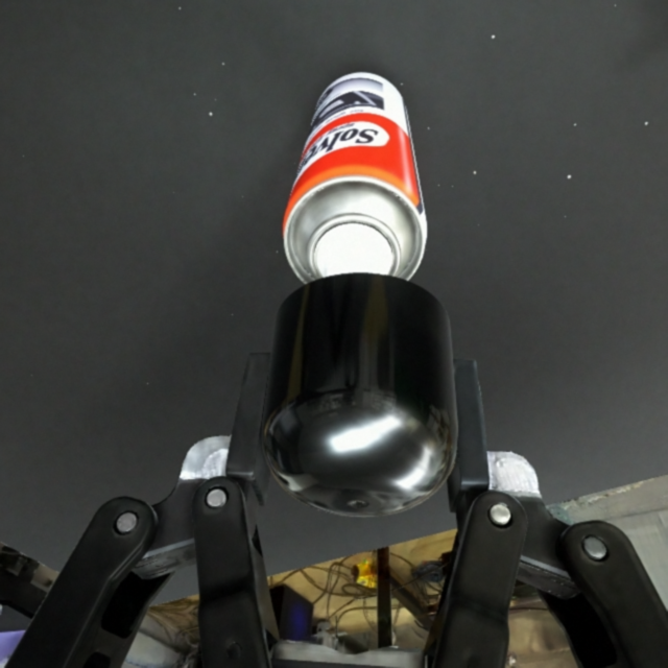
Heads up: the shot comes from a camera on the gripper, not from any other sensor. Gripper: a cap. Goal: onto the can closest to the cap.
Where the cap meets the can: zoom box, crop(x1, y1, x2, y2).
crop(200, 190, 560, 550)
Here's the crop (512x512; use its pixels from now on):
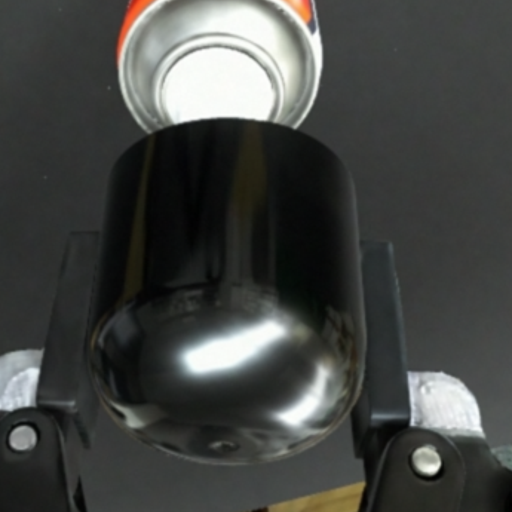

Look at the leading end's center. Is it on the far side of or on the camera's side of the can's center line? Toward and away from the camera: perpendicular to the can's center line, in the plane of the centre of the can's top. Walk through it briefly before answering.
Leading end at (228, 202), can at (215, 130)
Gap along the axis ≈ 16.5 mm
Pushed straight on, it lands at (229, 157)
Its miss has a component of 26.7 px away from the camera
Scale that way ≈ 3.61 px/mm
Offset = 26.7 / 3.61 = 7.4 mm
=> far side

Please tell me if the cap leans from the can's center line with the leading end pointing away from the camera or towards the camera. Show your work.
Leading end at (228, 202)
50 mm back along its center line: (224, 432)
If it were straight, that would be at (223, 398)
The difference has a component of 41.8 px away from the camera
At about 3.52 px/mm, that's 41.8 / 3.52 = 11.9 mm
Its rear end leans asin(11.9 / 50) = 14° that way, so its leading end points towards the camera
=> towards

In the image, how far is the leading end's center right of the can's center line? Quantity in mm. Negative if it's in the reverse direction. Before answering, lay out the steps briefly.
Leading end at (228, 202), can at (215, 130)
Gap along the axis ≈ 16.5 mm
Pushed straight on, it lands at (229, 157)
Its miss has a component of 16.0 px right
Scale that way ≈ 4.37 px/mm
Offset = 16.0 / 4.37 = 3.7 mm
=> 3.7

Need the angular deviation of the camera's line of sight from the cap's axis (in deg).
53°

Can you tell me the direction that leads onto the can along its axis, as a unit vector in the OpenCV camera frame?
[0.06, -0.63, 0.77]

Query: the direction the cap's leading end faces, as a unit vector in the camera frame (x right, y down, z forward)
[0.05, -0.80, 0.60]

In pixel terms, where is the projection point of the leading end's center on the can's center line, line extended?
(212, 174)
